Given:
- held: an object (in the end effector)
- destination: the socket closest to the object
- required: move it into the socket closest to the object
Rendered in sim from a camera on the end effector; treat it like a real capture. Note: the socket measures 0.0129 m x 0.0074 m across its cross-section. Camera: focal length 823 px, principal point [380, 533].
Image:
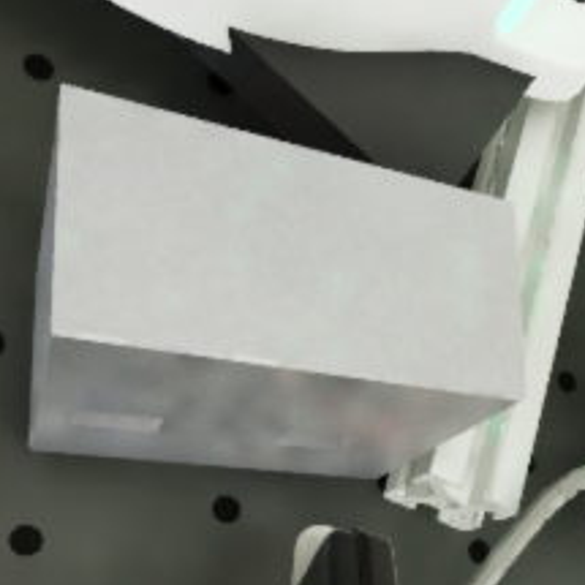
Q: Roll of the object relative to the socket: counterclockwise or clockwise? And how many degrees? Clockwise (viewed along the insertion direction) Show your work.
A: Across its leading end, its midline runs from [303, 527] to [342, 530]
Matched to the socket, that would run from [304, 524] to [341, 532]
So it's rolled about 23° counterclockwise
Answer: Counterclockwise, 23°
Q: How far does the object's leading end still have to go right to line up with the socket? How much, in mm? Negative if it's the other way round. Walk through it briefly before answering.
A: Leading end at [323, 528], socket at [315, 441]
Gap along the axis ≈ 15.6 mm
Pushed straight in, it lands at [321, 440]
Its miss has a component of 6.0 px right
Scale that way ≈ 5.76 px/mm
Offset = 6.0 / 5.76 = 1.0 mm
Answer: -1.0
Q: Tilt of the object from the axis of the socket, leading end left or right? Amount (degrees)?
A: Right, 6°
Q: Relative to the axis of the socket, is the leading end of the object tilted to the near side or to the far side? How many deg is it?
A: Far side, 9°
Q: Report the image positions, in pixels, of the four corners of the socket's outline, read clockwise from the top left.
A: [273, 444], [287, 432], [358, 439], [341, 450]
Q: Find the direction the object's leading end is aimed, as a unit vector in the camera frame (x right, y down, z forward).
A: [0.07, -0.94, 0.33]
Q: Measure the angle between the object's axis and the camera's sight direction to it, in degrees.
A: 71°
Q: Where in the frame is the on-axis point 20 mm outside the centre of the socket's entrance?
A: [317, 555]
